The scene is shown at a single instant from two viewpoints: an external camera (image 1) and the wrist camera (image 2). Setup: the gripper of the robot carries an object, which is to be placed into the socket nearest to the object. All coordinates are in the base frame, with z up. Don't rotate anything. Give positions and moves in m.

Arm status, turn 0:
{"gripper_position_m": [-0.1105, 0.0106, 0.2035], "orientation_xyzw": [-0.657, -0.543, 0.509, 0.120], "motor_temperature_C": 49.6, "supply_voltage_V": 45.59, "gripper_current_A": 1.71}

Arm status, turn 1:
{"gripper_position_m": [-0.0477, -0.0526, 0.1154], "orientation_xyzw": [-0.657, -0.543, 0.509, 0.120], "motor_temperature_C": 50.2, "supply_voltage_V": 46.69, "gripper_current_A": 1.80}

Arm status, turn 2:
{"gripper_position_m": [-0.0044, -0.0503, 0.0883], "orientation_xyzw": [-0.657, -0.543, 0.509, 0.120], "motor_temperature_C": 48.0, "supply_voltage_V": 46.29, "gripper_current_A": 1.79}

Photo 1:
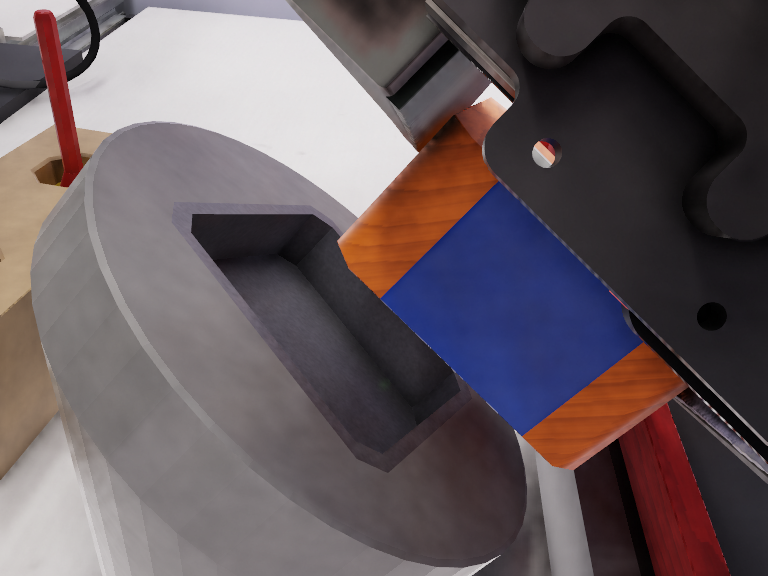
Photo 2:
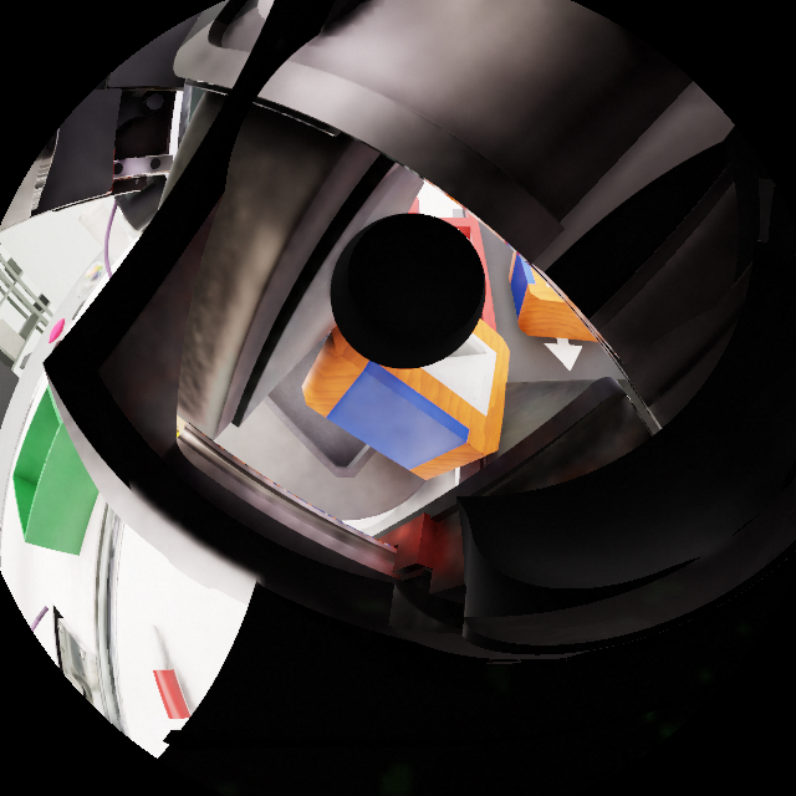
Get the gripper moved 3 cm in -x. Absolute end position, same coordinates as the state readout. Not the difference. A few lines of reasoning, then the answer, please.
Now at [-0.0044, -0.0503, 0.0883]
Move by [-0.0300, 0.0000, 0.0000]
x: -0.0044 - 0.0300 = -0.0344
y: -0.0503 + 0.0000 = -0.0503
z: 0.0883 + 0.0000 = 0.0883
=> [-0.0344, -0.0503, 0.0883]
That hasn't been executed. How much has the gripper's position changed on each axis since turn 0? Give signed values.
[0.1061, -0.0609, -0.1152]
